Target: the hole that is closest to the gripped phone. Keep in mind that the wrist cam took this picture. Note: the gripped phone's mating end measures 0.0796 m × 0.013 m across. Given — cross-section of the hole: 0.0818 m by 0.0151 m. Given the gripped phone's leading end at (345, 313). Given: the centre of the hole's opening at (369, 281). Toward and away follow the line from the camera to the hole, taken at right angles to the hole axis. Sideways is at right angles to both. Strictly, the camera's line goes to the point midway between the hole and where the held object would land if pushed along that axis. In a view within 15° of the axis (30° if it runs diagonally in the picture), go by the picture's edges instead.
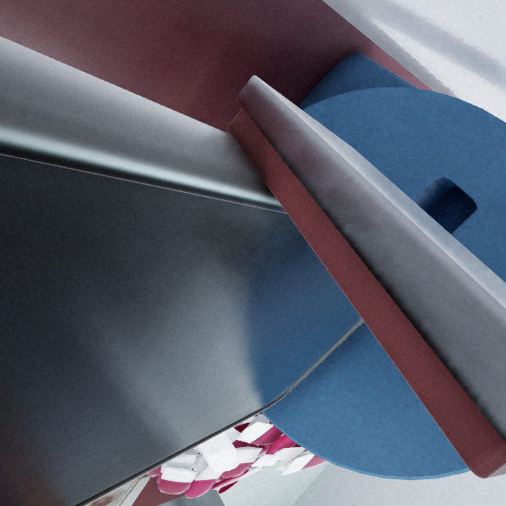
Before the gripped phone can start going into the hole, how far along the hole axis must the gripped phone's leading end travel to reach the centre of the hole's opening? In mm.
3.0 mm

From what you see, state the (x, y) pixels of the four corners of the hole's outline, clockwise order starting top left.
(442, 172), (480, 205), (304, 378), (276, 344)

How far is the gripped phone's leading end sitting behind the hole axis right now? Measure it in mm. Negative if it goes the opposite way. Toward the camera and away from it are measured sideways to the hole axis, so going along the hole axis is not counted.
10.9

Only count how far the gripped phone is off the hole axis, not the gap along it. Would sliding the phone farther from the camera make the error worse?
Yes

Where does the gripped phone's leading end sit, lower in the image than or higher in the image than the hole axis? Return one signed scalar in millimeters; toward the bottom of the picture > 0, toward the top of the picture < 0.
6.4

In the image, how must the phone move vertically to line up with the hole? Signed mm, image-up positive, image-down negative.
+6.4 mm

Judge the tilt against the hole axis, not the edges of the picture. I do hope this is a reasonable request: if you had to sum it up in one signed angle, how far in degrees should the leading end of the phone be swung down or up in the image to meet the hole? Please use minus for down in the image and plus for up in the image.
+4°

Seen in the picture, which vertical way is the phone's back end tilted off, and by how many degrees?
Up, 4°

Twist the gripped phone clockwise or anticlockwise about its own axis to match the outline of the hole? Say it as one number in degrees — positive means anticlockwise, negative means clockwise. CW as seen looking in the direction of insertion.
0

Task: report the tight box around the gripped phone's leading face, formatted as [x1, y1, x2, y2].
[266, 224, 436, 394]
